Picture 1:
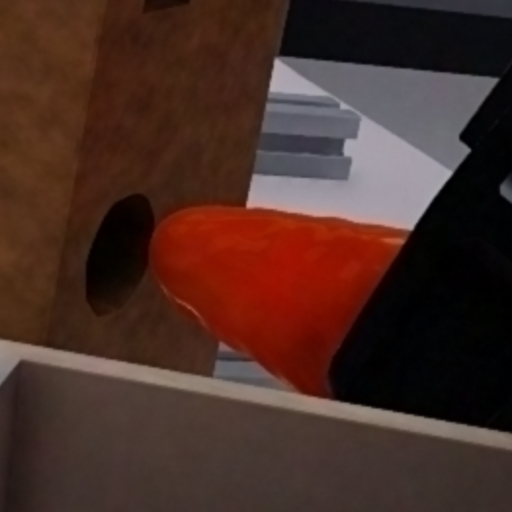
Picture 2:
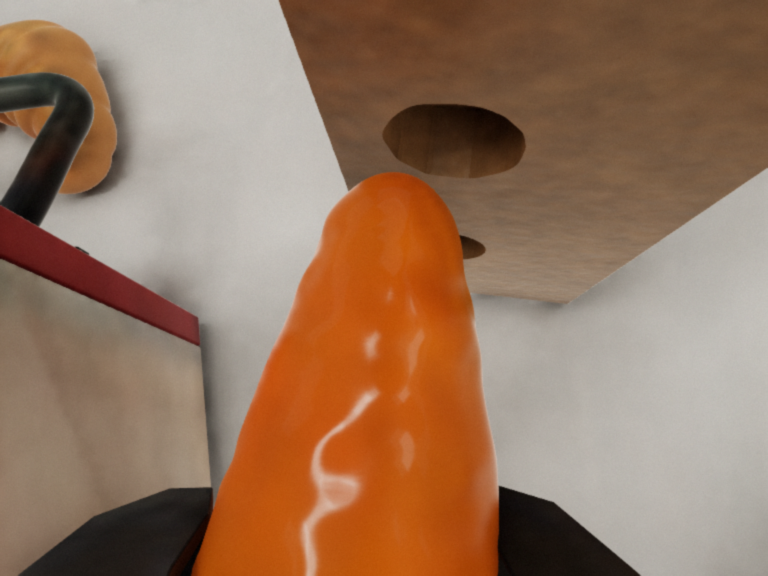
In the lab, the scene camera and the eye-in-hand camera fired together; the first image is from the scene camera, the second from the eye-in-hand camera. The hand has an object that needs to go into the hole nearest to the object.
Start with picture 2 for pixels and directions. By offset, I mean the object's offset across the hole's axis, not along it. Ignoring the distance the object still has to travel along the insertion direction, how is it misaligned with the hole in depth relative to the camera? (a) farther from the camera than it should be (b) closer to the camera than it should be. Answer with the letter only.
b
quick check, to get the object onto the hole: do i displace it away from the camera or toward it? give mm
away from the camera, 5.6 mm
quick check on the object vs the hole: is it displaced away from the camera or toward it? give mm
toward the camera, 5.6 mm
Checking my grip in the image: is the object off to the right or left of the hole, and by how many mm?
Left, 6.2 mm
